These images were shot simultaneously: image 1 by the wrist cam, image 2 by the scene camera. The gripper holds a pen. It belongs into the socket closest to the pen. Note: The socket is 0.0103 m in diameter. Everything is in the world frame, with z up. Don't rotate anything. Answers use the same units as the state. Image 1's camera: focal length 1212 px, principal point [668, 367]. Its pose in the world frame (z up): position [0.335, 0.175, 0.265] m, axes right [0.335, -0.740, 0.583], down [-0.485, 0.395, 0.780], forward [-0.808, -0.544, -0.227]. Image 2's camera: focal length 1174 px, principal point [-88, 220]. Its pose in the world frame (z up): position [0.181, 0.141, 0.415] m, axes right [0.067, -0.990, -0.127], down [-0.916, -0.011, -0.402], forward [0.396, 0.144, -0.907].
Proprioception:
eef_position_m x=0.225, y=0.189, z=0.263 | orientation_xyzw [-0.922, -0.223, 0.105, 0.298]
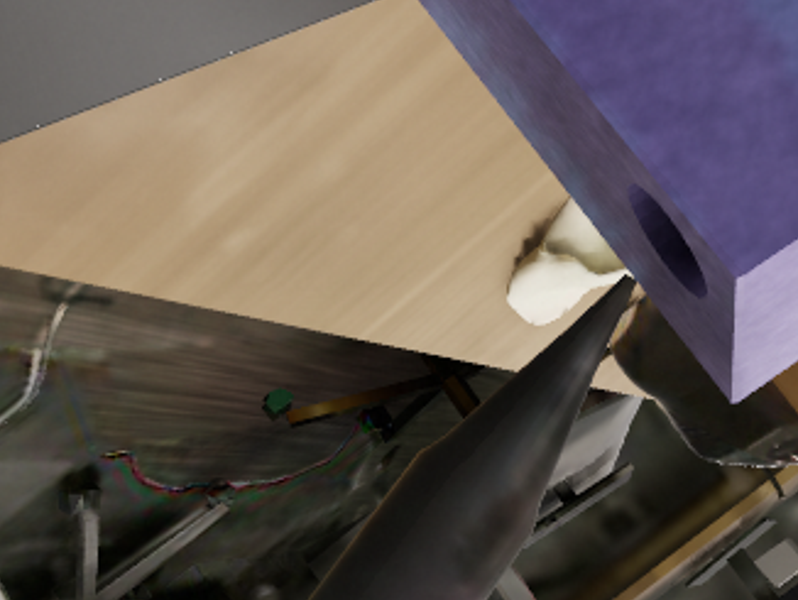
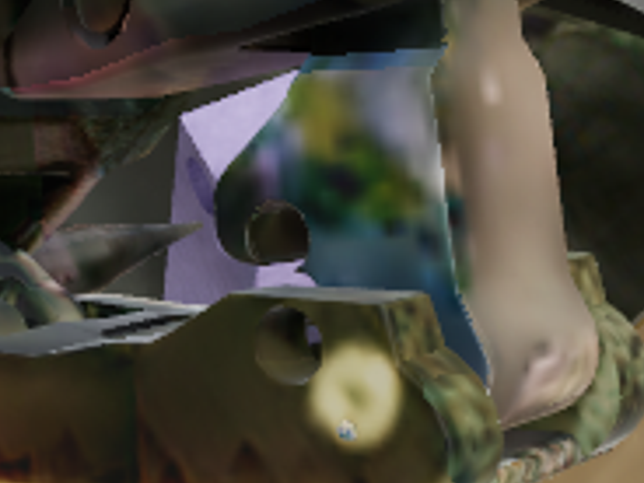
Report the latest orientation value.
[-0.922, -0.223, 0.105, 0.298]
